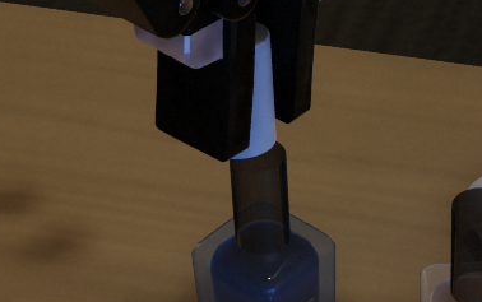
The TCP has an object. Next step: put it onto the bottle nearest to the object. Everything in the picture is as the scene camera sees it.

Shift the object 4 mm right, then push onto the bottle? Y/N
No. Swing the object's back end 7° towards the camera, pivoting on its lower end. Then make that move, and push it straight on.
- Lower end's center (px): (238,140)
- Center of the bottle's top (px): (257,154)
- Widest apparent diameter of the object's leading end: 75 px
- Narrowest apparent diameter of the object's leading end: 38 px
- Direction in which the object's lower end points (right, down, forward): [0.07, 0.85, 0.52]
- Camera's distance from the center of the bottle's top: 43.3 cm
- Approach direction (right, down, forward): [0.08, 0.78, 0.62]
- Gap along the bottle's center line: 5 mm
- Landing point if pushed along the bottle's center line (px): (240,156)
